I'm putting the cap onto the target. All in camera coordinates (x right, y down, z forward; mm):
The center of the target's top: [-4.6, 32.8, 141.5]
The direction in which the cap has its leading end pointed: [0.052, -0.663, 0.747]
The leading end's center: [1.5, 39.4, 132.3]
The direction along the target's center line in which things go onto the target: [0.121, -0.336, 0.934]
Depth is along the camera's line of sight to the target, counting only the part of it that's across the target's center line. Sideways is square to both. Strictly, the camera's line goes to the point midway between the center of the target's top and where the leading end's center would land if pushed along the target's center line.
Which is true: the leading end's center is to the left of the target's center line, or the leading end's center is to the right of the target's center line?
right
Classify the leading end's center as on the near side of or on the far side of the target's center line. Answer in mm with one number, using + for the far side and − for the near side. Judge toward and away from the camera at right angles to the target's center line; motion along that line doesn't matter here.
1.6
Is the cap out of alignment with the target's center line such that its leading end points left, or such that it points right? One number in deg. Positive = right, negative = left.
-7
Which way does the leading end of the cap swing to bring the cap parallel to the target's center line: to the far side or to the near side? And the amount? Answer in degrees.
far side, 21°
